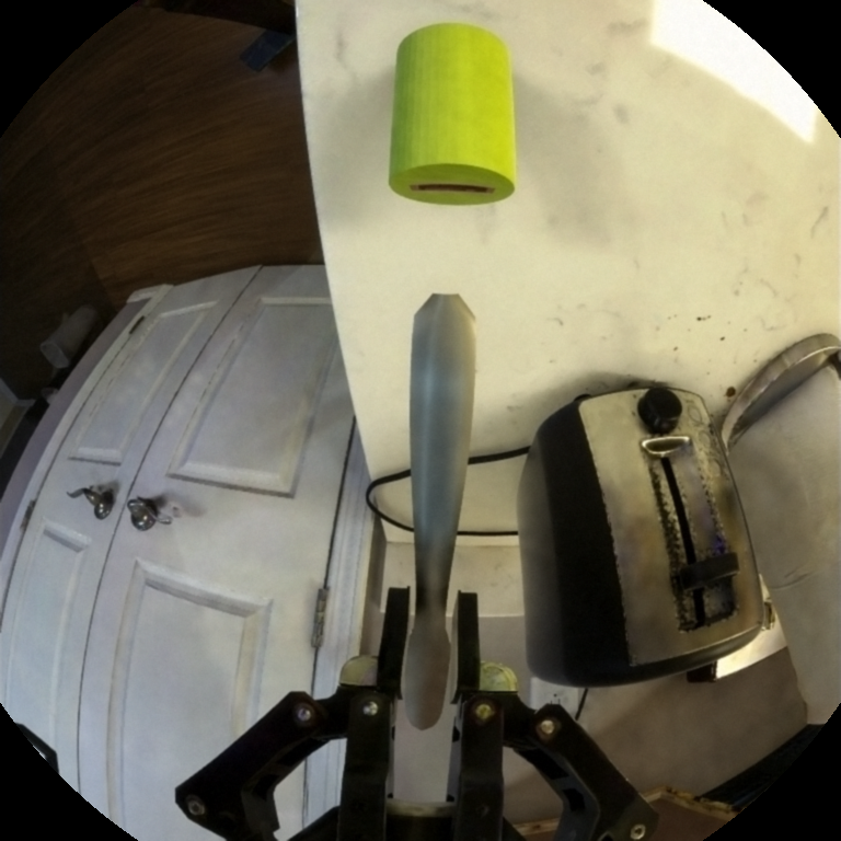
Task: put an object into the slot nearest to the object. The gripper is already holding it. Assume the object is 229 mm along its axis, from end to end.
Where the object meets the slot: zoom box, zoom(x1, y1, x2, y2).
zoom(230, 50, 670, 490)
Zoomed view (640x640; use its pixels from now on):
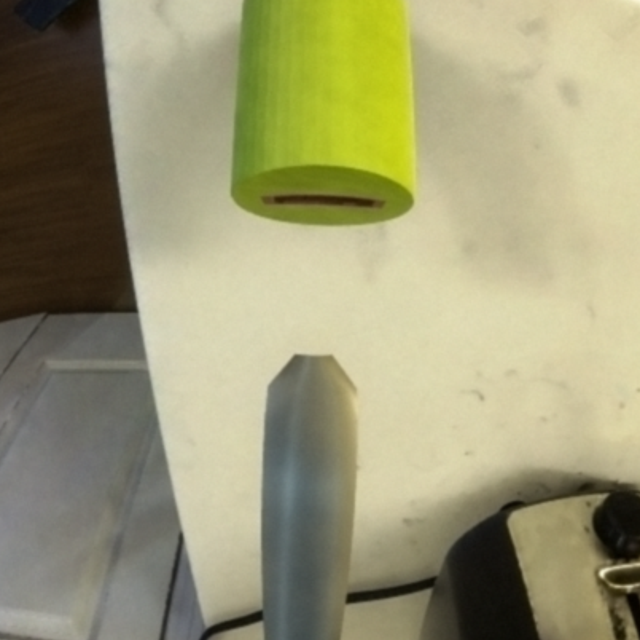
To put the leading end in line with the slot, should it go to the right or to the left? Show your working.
Leading end at (313, 354), slot at (323, 200)
Gap along the axis ≈ 30.3 mm
Pushed straight in, it lands at (318, 195)
Its miss has a component of 4.9 px to the left
Scale that way ≈ 5.49 px/mm
Offset = 4.9 / 5.49 = 0.9 mm
So: right
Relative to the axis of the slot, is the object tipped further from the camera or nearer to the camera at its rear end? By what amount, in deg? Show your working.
If it were straight, the object would be seen about 87° from end-on
It's seen about 86° from end-on
Its rear end leans 87 - 86 = 1° nearer to the camera, so its leading end points further from the camera
So: nearer, 1 degree
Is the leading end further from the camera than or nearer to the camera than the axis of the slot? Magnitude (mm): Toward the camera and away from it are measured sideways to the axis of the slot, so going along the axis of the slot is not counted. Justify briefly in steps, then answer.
Leading end at (313, 354), slot at (323, 200)
Gap along the axis ≈ 30.3 mm
Pushed straight in, it lands at (318, 195)
Its miss has a component of 4.3 px nearer to the camera
Scale that way ≈ 1.82 px/mm
Offset = 4.3 / 1.82 = 2.4 mm
So: nearer, 2.4 mm
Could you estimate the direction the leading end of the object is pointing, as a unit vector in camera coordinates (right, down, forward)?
[0.02, -0.96, -0.29]
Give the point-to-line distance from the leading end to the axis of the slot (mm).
2.6 mm
